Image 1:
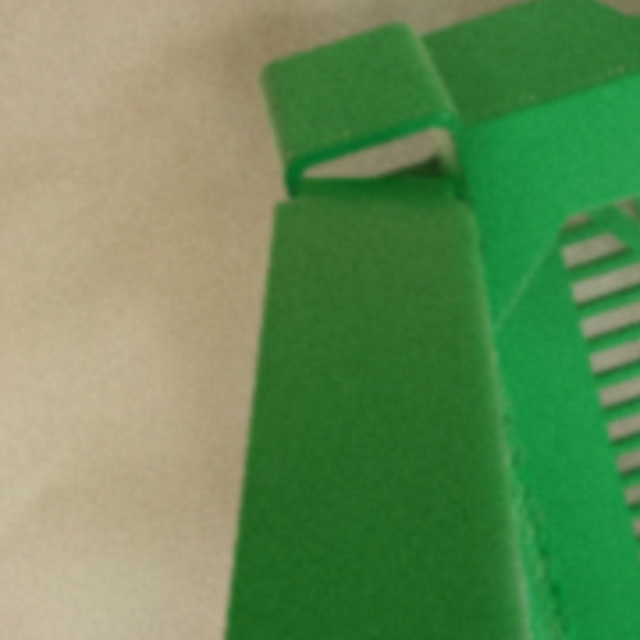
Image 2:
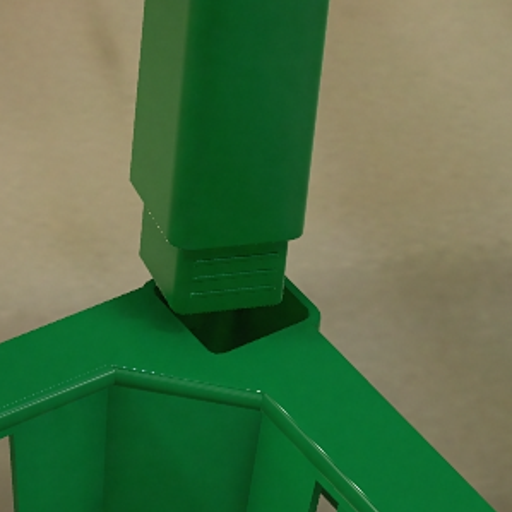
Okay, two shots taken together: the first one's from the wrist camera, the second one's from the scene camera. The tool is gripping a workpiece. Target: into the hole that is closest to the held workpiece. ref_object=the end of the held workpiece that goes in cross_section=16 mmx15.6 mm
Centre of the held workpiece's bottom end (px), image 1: (377, 248)
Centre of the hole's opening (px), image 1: (393, 216)
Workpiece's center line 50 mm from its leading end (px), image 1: (379, 484)
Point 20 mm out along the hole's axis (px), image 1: (428, 309)
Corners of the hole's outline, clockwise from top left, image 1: (295, 172), (449, 123), (487, 258), (338, 306)
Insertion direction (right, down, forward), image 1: [-0.16, -0.46, 0.88]
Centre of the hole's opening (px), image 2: (231, 301)
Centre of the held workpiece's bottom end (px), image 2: (211, 280)
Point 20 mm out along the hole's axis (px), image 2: (239, 187)
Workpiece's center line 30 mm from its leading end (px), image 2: (231, 85)
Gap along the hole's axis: 3 mm
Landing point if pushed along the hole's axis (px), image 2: (210, 294)
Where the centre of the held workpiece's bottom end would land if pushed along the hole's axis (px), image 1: (373, 237)
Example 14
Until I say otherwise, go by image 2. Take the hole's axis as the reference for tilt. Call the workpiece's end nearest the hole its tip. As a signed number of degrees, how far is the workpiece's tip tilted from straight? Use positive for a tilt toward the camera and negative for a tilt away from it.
+10°
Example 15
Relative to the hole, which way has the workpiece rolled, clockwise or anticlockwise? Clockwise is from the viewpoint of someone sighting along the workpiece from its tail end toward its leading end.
Clockwise
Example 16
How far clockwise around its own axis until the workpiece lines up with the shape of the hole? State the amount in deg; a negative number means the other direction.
-15
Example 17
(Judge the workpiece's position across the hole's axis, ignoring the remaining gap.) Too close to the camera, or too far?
Too far.
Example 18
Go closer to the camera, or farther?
Closer.
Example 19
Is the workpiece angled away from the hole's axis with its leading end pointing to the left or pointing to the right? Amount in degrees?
Left, 2 degrees
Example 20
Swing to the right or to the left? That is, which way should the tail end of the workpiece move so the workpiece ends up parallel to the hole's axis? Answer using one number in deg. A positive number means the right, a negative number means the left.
-2
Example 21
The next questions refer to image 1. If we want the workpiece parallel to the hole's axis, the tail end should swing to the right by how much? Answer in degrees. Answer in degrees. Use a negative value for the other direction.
7
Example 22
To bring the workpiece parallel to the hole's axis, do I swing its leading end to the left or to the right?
Left
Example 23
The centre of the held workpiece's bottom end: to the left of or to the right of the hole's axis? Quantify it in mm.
Left, 3 mm
